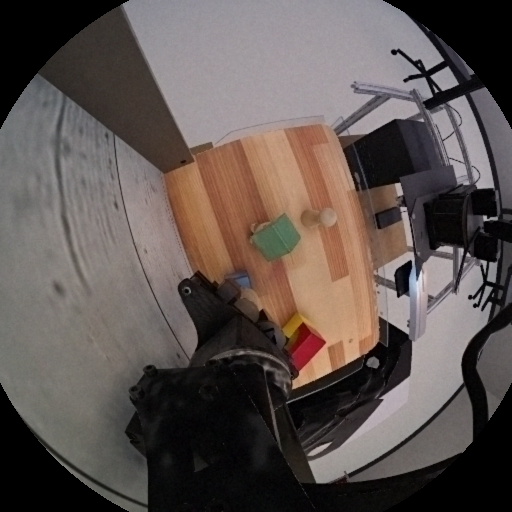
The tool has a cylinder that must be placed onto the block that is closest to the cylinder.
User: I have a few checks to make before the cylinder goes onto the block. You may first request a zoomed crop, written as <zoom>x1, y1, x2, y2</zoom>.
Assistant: <zoom>190, 240, 290, 340</zoom>
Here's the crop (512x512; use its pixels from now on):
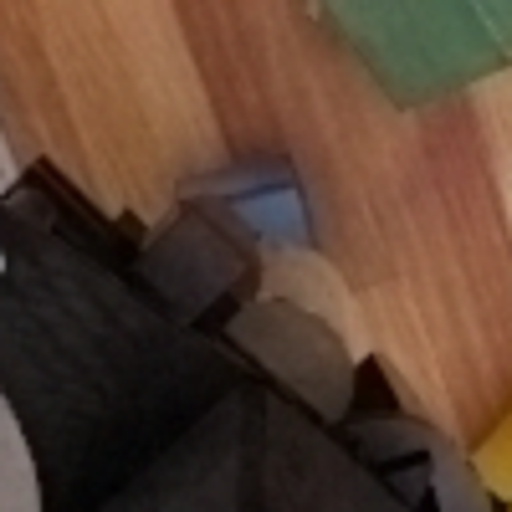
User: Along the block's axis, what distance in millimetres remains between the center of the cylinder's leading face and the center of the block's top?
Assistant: Can't tell exactly at this size: roughly 11 to 34 mm. A closer look would help.
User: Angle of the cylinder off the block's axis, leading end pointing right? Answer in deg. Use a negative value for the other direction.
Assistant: 7.7
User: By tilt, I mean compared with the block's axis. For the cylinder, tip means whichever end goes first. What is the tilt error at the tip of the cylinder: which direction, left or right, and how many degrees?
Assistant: Right, 7.7°
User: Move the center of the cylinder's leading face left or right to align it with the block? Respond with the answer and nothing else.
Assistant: Left
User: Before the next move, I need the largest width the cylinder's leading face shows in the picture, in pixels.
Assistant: 156 px
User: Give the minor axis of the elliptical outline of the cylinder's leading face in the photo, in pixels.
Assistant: 142 px
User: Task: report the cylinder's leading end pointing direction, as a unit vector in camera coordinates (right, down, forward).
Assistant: [0.00, -0.16, 0.99]
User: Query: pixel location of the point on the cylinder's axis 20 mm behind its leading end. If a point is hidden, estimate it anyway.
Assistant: (267, 356)
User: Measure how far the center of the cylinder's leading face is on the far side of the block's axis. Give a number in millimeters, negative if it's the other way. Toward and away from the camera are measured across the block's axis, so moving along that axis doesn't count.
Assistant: 0.8
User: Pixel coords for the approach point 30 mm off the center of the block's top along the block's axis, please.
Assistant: (262, 311)
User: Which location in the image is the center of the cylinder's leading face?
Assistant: (273, 311)
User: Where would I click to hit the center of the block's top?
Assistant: (253, 260)
